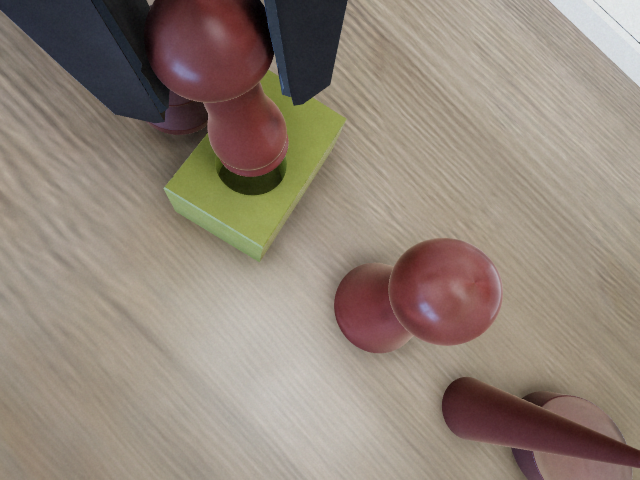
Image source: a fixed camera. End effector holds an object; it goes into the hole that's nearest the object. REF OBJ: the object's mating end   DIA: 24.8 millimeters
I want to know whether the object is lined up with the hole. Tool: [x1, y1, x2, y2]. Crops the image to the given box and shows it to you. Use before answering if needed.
[170, 0, 500, 330]
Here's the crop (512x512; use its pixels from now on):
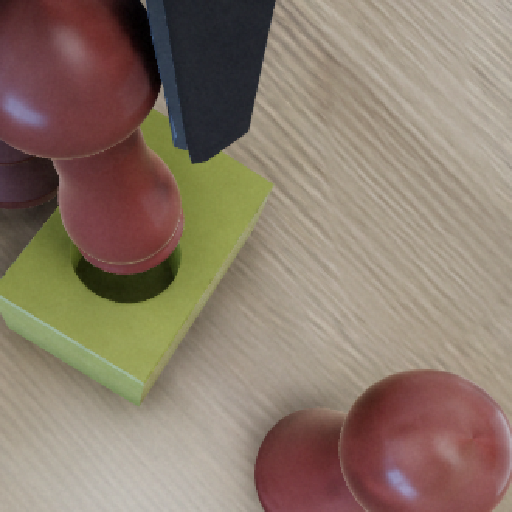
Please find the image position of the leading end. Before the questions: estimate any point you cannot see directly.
(128, 224)
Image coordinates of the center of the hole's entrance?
(126, 251)
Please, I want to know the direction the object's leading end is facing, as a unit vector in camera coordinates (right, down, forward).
[0.03, 0.25, 0.97]
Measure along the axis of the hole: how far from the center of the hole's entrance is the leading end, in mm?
13.3 mm
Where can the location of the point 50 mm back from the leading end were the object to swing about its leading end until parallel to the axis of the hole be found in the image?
(138, 47)
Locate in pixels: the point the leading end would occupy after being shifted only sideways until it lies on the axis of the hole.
(127, 224)
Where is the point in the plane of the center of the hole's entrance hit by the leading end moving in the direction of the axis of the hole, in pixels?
(127, 251)
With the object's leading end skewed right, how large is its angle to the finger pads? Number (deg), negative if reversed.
1
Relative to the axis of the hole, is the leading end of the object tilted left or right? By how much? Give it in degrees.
right, 13 deg
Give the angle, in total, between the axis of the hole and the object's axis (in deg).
13 deg
